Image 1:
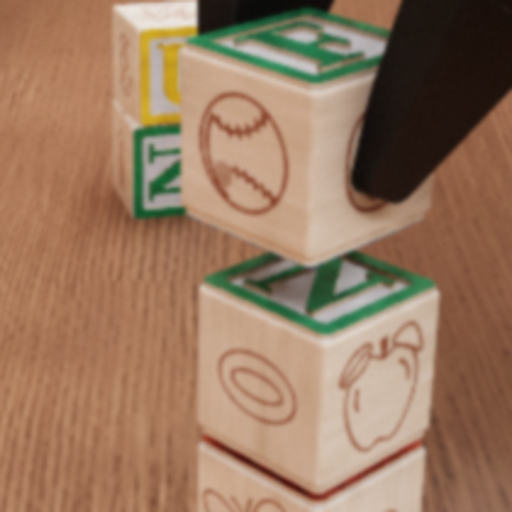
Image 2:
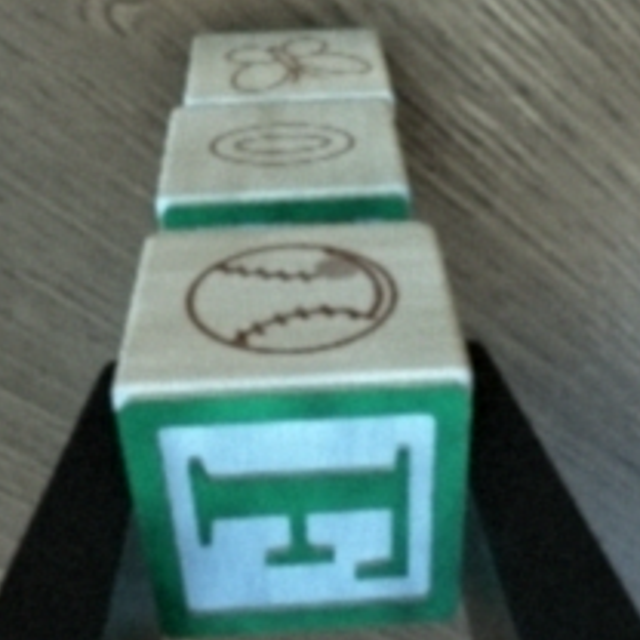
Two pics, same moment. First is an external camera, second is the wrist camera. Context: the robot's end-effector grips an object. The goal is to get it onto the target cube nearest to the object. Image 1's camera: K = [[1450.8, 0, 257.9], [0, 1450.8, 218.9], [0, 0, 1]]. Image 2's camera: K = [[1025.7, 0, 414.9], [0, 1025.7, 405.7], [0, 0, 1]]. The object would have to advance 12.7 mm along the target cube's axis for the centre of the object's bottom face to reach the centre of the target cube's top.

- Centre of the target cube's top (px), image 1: [319, 280]
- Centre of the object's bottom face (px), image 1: [305, 215]
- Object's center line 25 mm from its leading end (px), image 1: [310, 70]
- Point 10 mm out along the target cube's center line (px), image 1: [322, 226]
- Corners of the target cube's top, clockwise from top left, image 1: [199, 278], [314, 234], [440, 283], [326, 335]
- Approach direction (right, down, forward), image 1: [-0.02, 0.93, 0.38]
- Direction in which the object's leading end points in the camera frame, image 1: [-0.02, 0.91, 0.40]
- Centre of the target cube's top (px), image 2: [293, 306]
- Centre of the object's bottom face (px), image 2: [299, 340]
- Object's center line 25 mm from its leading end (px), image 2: [303, 489]
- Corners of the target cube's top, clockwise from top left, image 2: [157, 207], [409, 194], [409, 390], [190, 405]
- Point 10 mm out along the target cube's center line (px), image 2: [296, 353]
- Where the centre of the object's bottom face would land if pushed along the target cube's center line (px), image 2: [296, 280]
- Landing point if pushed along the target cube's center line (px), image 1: [302, 285]

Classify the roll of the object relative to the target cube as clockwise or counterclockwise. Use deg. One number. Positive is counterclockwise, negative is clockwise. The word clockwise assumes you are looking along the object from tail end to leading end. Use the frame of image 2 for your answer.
-1

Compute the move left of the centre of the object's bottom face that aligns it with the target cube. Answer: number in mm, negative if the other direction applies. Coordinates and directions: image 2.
0.5

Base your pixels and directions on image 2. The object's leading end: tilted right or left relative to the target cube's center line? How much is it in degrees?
Right, 1 degree

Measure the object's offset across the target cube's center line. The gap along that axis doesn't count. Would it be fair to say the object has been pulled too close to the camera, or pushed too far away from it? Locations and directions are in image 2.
pulled

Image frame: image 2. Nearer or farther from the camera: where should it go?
farther

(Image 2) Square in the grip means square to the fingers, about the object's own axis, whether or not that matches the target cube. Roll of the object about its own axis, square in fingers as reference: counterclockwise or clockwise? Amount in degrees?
Clockwise, 1 degree
